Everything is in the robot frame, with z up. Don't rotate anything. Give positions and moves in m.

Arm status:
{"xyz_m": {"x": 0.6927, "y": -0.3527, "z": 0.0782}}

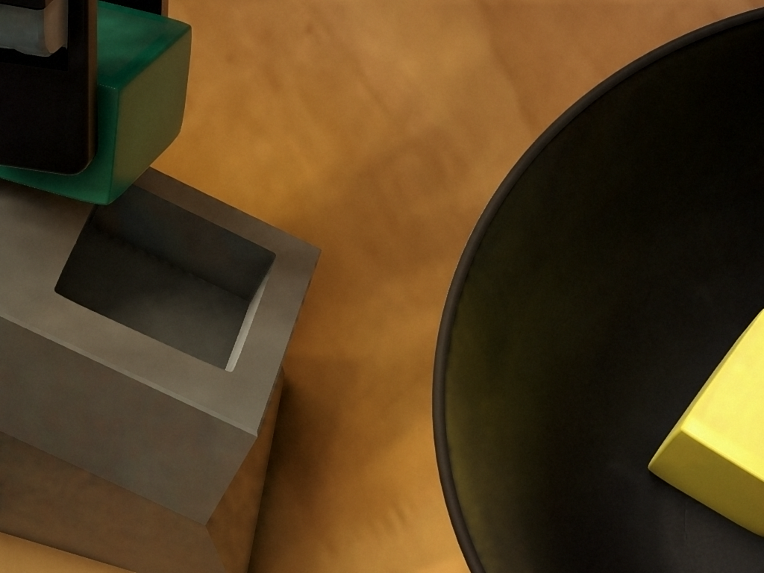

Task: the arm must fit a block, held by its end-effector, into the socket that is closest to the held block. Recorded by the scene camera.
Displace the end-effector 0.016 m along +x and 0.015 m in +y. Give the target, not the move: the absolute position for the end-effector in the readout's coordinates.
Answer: {"x": 0.7087, "y": -0.3377, "z": 0.0782}
